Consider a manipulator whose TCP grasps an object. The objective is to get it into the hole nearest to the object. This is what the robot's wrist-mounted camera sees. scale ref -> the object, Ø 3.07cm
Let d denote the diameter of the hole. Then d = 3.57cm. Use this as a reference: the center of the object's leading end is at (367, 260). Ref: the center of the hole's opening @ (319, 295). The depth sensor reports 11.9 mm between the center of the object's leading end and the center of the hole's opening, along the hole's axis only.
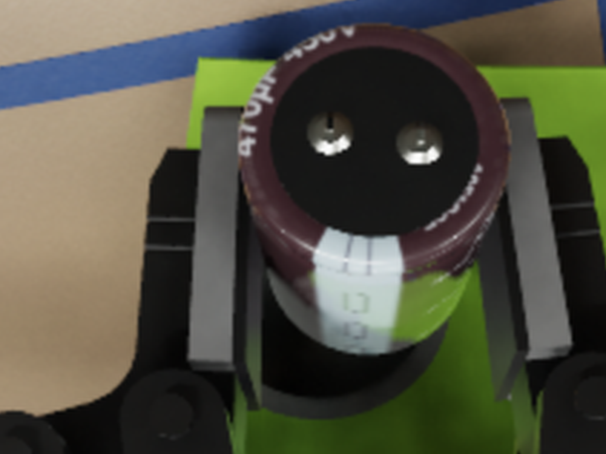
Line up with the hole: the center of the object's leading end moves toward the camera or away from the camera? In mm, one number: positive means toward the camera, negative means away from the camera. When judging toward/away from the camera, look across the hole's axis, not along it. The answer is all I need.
+1.1

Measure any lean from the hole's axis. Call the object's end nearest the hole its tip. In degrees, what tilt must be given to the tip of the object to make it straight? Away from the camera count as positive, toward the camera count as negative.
-7°
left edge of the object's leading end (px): (268, 263)
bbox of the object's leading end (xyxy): [268, 170, 466, 355]
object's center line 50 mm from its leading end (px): (374, 139)
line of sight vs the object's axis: 16°
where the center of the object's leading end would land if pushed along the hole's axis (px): (367, 287)
